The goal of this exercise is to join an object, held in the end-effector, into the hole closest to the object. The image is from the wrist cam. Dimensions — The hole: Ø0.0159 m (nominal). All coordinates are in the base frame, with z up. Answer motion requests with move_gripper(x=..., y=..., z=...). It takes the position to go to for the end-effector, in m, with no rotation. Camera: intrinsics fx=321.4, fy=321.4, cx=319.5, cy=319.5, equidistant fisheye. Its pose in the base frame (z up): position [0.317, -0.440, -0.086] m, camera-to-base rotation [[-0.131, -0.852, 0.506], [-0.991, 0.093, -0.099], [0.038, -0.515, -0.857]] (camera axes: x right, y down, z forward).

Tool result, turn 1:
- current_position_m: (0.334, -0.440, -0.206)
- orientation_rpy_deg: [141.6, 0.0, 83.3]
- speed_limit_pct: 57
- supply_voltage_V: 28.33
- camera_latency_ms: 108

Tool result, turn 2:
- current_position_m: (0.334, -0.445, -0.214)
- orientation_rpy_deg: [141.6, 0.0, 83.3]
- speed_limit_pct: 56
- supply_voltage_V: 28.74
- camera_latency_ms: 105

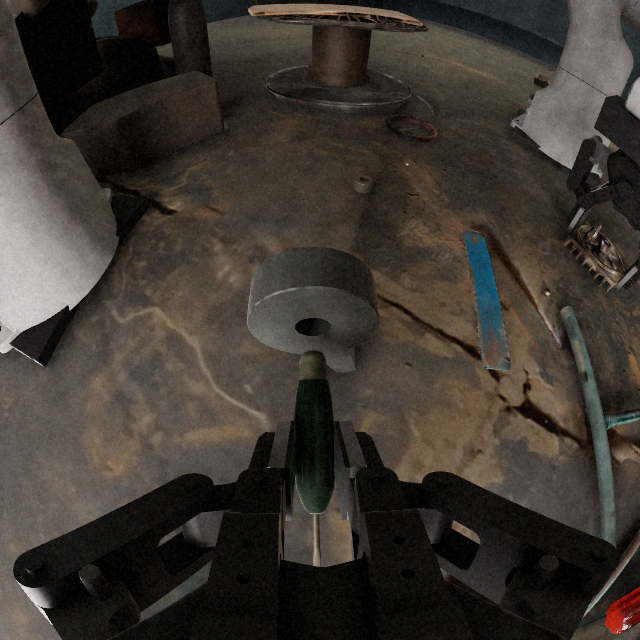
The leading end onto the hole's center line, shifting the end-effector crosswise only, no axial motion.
move_gripper(x=0.334, y=-0.445, z=-0.212)

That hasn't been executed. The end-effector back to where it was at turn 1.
move_gripper(x=0.334, y=-0.440, z=-0.206)

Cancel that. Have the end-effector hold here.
move_gripper(x=0.334, y=-0.445, z=-0.214)
